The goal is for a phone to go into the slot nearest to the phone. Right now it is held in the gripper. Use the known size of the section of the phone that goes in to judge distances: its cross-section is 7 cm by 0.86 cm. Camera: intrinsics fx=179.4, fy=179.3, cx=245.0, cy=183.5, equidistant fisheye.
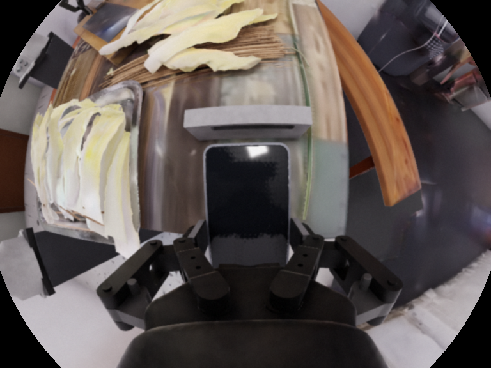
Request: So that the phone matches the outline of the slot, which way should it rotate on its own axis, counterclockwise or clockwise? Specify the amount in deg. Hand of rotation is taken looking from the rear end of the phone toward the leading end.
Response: 2° counterclockwise

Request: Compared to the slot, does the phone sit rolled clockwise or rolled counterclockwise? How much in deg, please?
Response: 2° clockwise

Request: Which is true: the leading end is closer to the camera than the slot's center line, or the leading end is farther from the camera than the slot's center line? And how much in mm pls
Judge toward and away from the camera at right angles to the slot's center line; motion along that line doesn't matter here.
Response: Can't tell exactly from this view: somewhere between 14.0 mm closer and 3.0 mm closer. I'd look again from closer, or from another side.

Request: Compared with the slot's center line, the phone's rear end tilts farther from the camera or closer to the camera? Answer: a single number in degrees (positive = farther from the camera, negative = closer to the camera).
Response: 5

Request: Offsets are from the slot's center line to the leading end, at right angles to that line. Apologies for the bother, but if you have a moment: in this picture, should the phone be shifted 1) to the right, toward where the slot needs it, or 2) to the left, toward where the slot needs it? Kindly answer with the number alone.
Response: 1

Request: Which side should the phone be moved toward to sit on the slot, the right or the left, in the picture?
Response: right

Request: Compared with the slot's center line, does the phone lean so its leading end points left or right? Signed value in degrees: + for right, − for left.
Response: 0

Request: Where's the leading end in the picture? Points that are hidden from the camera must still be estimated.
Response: (246, 143)

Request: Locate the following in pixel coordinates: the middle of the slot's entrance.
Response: (252, 126)

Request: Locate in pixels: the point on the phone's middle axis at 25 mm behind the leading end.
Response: (247, 174)

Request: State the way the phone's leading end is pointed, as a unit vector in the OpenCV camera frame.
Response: [-0.02, -1.00, -0.07]

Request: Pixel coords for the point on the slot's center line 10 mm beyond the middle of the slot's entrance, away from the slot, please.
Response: (252, 138)

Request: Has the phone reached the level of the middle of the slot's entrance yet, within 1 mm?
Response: no

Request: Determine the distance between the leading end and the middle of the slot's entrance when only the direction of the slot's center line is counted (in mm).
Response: 15.6

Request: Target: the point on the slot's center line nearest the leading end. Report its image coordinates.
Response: (253, 144)

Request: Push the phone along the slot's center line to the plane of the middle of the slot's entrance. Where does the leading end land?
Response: (246, 125)
